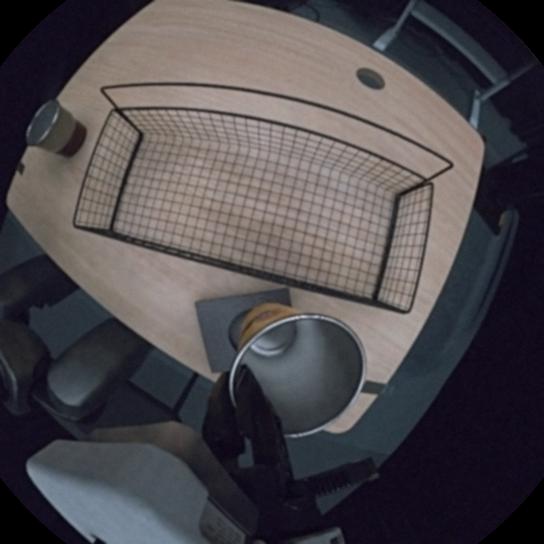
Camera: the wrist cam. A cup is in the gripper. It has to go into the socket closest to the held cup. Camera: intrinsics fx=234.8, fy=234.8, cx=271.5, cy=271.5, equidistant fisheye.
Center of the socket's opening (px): [255, 334]
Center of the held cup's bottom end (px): [270, 330]
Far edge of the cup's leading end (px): [269, 356]
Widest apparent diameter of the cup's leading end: 56 px
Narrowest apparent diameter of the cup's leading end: 53 px
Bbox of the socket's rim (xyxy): [228, 308, 282, 359]
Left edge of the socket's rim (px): [228, 333]
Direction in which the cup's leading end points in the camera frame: [-0.17, -0.04, 0.98]
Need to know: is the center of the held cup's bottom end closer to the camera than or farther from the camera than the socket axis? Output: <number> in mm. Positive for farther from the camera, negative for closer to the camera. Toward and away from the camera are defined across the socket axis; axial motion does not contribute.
-13.3
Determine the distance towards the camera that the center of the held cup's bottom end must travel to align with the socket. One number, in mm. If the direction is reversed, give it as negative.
-13.3
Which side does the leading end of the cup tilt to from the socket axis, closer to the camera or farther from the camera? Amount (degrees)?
1° farther
